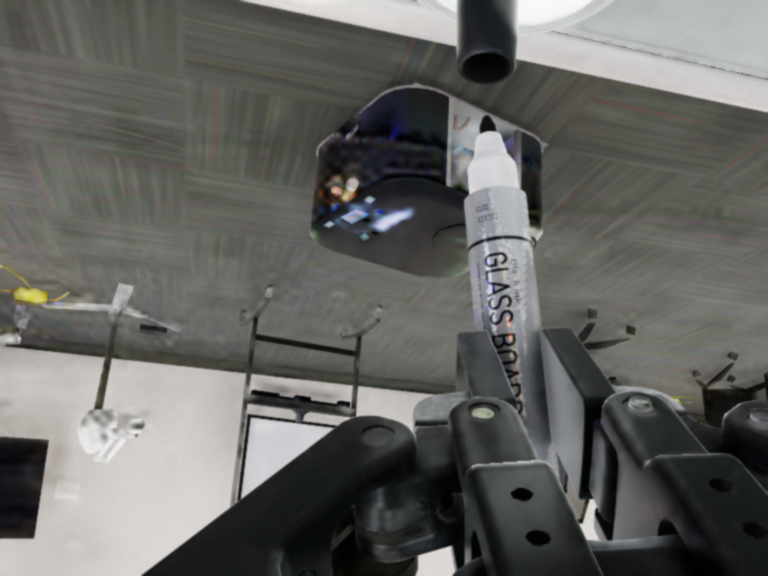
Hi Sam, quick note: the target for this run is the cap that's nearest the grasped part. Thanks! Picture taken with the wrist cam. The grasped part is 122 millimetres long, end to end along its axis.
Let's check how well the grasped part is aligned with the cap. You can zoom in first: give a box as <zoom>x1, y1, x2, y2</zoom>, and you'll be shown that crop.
<zoom>350, 10, 590, 250</zoom>
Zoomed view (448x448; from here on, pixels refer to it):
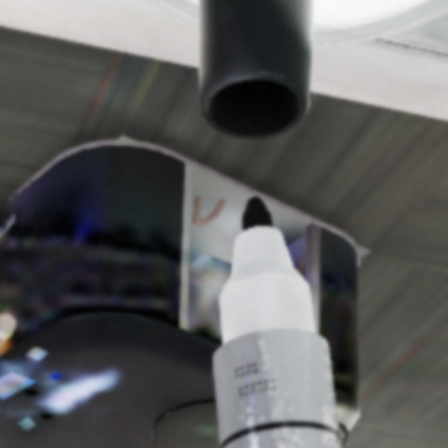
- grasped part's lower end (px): x=254, y=198
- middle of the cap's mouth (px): x=254, y=108
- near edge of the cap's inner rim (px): x=254, y=79
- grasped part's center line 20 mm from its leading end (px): x=267, y=326
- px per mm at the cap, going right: 6.8
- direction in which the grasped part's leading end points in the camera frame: [-0.05, -0.95, 0.32]
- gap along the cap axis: 18.6 mm
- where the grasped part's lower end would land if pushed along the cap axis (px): x=256, y=87
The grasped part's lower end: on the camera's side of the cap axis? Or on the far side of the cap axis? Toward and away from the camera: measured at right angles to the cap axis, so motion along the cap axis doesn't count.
camera's side
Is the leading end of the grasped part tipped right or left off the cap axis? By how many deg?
6° left
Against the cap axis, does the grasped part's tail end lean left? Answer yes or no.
no
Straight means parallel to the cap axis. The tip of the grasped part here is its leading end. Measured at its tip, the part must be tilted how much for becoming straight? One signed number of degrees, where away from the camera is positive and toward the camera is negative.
+2°
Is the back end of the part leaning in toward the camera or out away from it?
away
